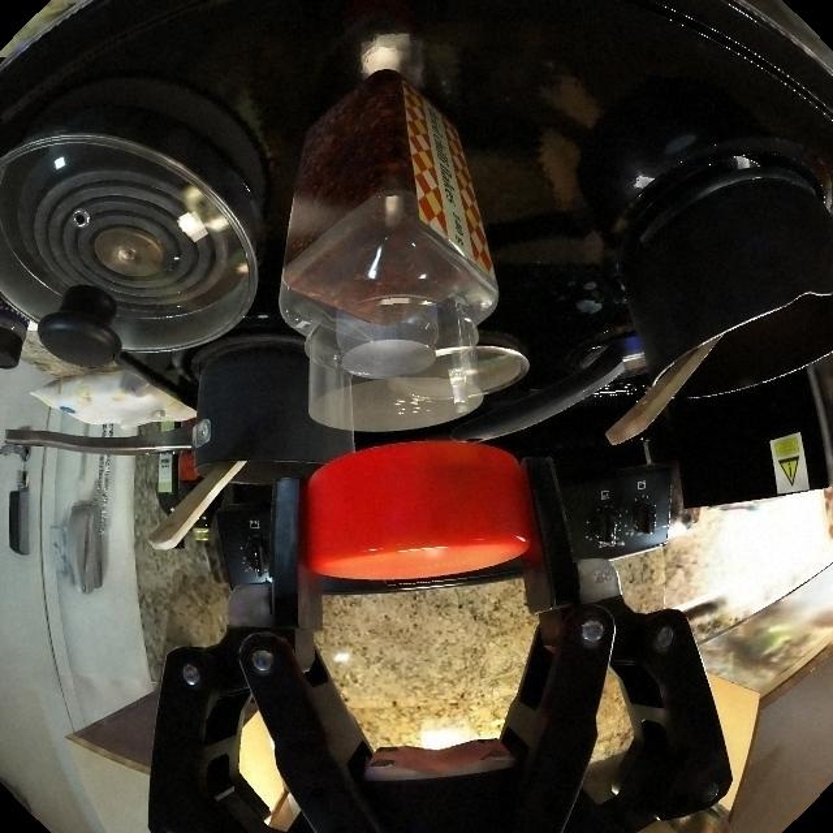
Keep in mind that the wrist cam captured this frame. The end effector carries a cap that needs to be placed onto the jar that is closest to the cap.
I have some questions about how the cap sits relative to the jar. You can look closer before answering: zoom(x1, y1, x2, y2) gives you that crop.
zoom(220, 220, 580, 580)
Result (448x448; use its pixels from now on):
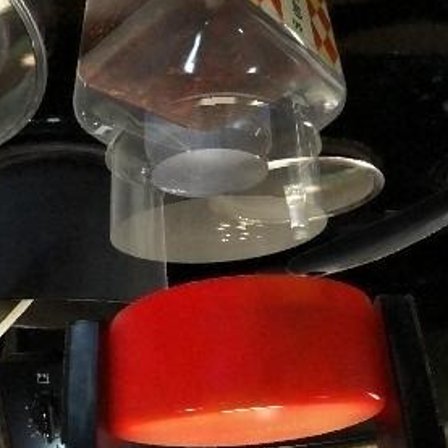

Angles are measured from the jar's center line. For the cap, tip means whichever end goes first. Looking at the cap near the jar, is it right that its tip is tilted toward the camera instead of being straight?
No

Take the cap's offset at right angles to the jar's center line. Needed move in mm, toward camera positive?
-4 mm

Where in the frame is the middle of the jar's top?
[219, 237]

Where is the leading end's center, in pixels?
[241, 328]

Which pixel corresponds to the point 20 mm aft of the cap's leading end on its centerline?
[249, 420]

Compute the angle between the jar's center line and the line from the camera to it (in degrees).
74°

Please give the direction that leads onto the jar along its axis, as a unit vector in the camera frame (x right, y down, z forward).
[-0.09, -0.96, 0.26]

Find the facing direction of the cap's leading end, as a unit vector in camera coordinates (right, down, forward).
[-0.08, -0.87, 0.49]

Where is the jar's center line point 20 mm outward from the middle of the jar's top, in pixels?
[225, 322]

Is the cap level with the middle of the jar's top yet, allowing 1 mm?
No

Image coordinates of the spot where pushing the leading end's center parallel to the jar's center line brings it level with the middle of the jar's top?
[233, 231]

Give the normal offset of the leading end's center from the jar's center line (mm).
5 mm
